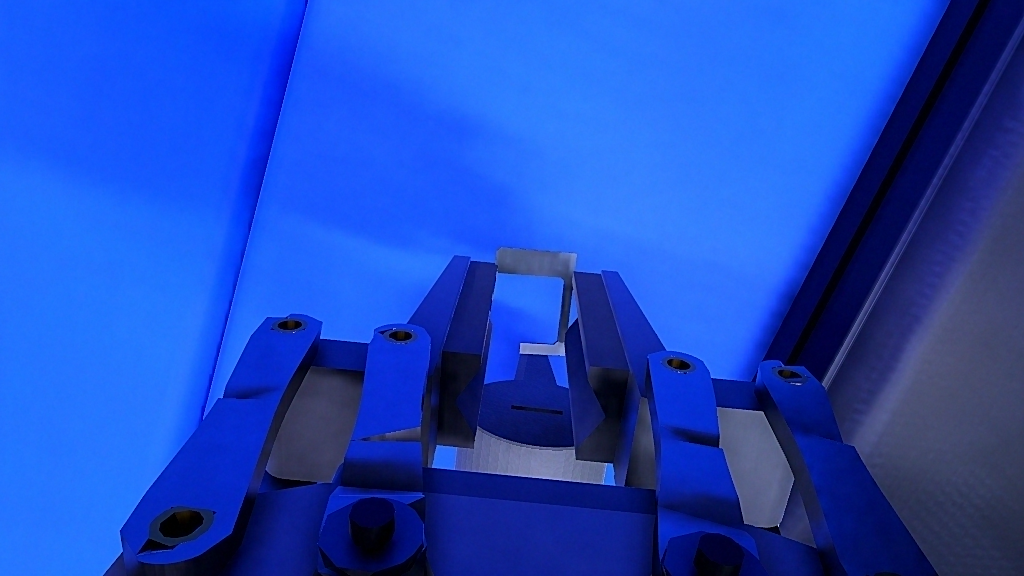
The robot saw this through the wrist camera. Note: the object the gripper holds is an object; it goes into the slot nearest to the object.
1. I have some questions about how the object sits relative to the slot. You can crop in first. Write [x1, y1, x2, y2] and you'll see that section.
[410, 190, 660, 440]
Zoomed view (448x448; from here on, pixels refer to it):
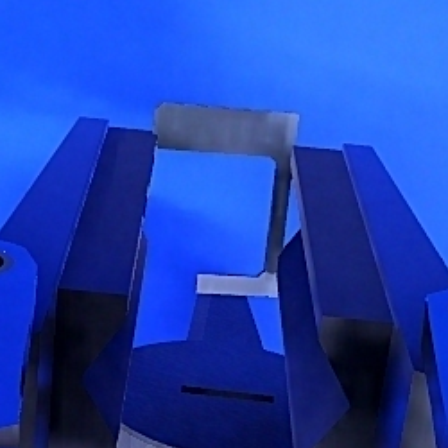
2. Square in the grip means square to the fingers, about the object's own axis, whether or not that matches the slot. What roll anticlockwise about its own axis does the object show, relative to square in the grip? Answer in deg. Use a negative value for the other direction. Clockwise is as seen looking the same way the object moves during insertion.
10
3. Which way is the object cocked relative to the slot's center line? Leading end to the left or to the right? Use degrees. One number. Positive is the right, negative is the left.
1
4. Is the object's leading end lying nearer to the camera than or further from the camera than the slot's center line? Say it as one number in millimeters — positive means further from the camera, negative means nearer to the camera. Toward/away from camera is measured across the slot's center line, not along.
4.8
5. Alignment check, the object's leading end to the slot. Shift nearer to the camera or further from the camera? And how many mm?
Nearer, 4.8 mm
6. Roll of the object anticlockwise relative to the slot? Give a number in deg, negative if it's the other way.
10
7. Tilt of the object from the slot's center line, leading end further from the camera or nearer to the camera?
Nearer
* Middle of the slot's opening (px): [227, 394]
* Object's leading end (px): [236, 294]
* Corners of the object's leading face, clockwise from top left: [195, 290], [276, 295], [277, 297], [196, 292]
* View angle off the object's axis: 74°
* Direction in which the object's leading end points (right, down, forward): [-0.10, 0.98, 0.17]
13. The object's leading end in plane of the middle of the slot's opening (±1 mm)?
No
